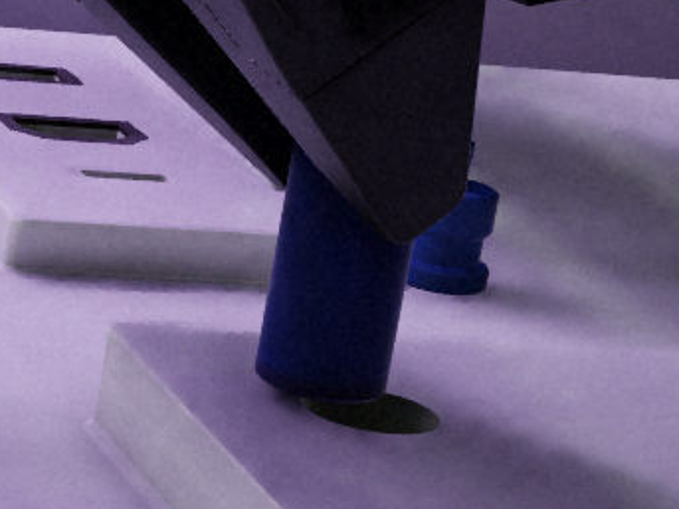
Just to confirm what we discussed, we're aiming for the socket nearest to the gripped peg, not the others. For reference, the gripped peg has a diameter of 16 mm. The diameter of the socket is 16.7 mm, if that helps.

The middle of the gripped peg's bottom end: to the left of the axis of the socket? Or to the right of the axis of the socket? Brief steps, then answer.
Leading end at (319, 382), socket at (370, 409)
Gap along the axis ≈ 1.6 mm
Pushed straight in, it lands at (317, 394)
Its miss has a component of 55.2 px to the left
Scale that way ≈ 8.35 px/mm
Offset = 55.2 / 8.35 = 6.6 mm
Final answer: left
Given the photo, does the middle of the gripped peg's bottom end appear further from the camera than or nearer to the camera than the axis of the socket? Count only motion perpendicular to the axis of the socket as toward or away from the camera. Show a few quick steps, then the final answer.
Leading end at (319, 382), socket at (370, 409)
Gap along the axis ≈ 1.6 mm
Pushed straight in, it lands at (317, 394)
Its miss has a component of 5.5 px further from the camera
Scale that way ≈ 2.4 px/mm
Offset = 5.5 / 2.4 = 2.3 mm
Final answer: further
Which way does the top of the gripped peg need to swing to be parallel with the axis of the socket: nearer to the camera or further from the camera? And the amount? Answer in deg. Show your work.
If it were straight, the gripped peg would be seen about 73° from end-on
It's seen about 73° from end-on
Its top leans 73 - 73 = 0°
Final answer: 0 deg
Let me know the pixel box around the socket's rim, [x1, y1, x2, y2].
[301, 386, 440, 433]
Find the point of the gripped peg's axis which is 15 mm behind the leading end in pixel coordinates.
(341, 264)
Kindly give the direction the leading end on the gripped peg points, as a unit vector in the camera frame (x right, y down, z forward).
[-0.14, 0.94, 0.30]
